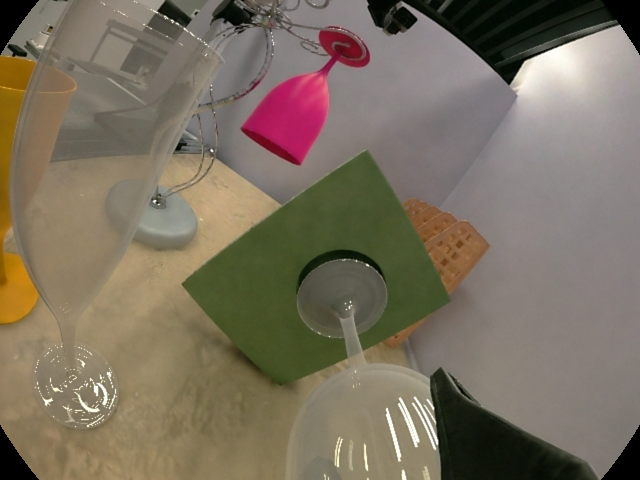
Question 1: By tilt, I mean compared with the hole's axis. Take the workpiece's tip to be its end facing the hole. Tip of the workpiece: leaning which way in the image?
Left
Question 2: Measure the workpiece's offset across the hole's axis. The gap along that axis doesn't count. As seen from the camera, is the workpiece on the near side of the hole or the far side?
far
